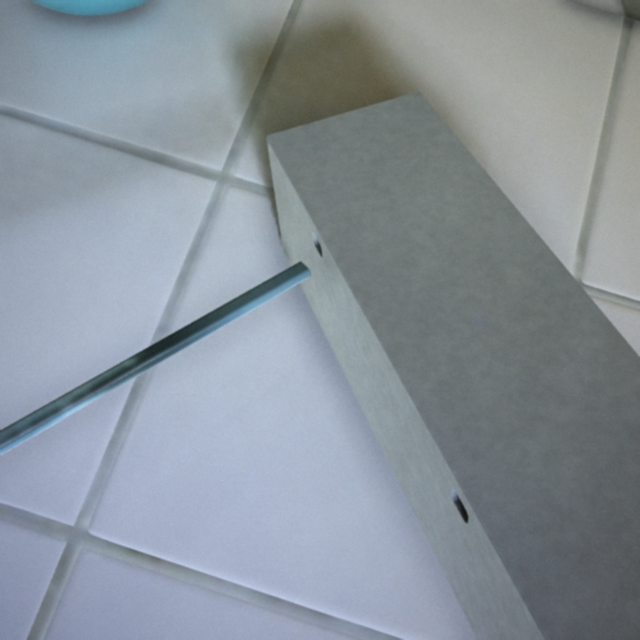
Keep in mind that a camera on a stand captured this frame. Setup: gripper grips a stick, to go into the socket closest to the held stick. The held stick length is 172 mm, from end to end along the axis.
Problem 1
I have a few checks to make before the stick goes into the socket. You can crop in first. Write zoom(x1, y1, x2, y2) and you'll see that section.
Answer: zoom(180, 140, 380, 340)
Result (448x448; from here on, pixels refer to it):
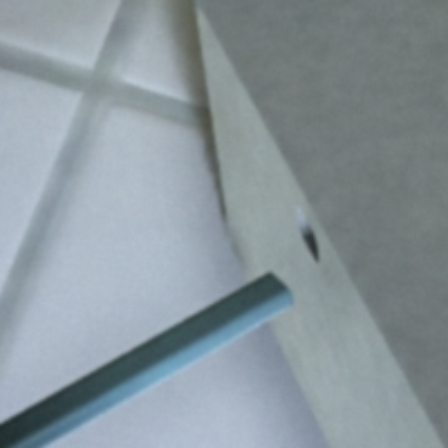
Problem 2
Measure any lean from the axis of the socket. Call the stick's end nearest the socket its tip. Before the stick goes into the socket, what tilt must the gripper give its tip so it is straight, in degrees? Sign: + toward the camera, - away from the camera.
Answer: +14°
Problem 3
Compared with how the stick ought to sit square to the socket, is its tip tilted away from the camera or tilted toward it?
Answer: Away from the camera
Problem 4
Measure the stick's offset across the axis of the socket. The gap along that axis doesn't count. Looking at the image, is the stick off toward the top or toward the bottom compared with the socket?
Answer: It's off toward the bottom of the image.
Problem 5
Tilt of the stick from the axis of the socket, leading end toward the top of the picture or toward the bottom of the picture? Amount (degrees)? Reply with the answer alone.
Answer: up, 10°
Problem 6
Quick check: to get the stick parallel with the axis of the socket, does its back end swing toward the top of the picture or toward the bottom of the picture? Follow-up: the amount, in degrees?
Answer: up, 10°
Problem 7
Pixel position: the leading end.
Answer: (280, 289)
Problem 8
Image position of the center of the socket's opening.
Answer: (307, 234)
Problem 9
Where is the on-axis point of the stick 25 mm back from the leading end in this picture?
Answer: (77, 405)
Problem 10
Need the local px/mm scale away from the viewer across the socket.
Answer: 1.9
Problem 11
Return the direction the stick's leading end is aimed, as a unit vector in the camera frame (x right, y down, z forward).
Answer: [0.79, -0.48, 0.38]
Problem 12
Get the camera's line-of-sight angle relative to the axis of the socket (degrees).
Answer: 78°
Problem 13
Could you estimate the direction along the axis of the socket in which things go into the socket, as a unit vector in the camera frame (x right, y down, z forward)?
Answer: [0.93, -0.32, 0.18]
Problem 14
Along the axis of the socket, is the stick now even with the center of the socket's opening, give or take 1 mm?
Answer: no
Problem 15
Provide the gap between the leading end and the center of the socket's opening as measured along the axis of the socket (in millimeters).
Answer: 5 mm
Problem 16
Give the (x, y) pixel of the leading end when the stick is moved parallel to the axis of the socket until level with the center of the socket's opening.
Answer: (323, 275)
